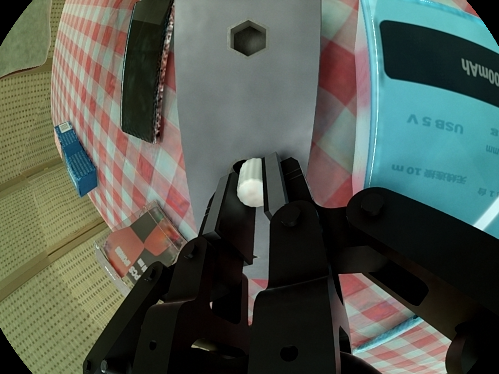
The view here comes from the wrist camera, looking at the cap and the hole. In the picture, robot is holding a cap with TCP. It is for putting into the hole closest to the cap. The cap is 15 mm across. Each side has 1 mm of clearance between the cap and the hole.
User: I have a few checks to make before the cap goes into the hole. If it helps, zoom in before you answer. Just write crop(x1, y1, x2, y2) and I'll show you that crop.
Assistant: crop(210, 130, 310, 230)
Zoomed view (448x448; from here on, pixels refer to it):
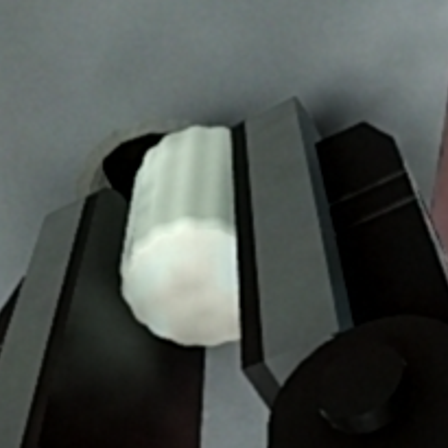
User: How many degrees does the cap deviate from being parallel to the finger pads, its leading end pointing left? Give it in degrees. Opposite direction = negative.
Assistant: -1
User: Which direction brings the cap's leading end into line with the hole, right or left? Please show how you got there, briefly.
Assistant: Leading end at (207, 185), hole at (165, 202)
Gap along the axis ≈ 2.6 mm
Pushed straight in, it lands at (207, 174)
Its miss has a component of 39.6 px right
Scale that way ≈ 9.0 px/mm
Offset = 39.6 / 9.0 = 4.4 mm
So: Left
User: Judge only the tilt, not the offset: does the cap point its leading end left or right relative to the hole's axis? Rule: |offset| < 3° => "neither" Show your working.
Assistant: Leading end at (207, 185)
10 mm back along its center line: (203, 237)
If it were straight, that would be at (204, 232)
The difference has a component of 0.6 px left
At about 10.21 px/mm, that's 0.6 / 10.21 = 0.1 mm
Its rear end leans asin(0.1 / 10) = 1° that way, so its leading end points right
So: neither
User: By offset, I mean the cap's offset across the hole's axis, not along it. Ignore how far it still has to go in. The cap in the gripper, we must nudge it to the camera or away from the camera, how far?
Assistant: Away from the camera, 3.9 mm.
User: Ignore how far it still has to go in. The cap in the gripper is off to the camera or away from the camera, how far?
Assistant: To the camera, 3.9 mm.
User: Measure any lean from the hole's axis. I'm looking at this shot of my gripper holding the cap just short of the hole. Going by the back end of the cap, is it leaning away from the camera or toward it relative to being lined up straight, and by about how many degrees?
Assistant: Away from the camera, 3°
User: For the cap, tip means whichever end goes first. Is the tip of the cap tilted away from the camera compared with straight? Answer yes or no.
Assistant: no
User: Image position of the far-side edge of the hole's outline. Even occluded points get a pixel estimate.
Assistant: (159, 266)
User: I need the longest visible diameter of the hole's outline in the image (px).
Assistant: 153
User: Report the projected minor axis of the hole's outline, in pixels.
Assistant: 133
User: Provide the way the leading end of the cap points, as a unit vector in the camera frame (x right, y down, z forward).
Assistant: [0.06, -0.57, 0.82]
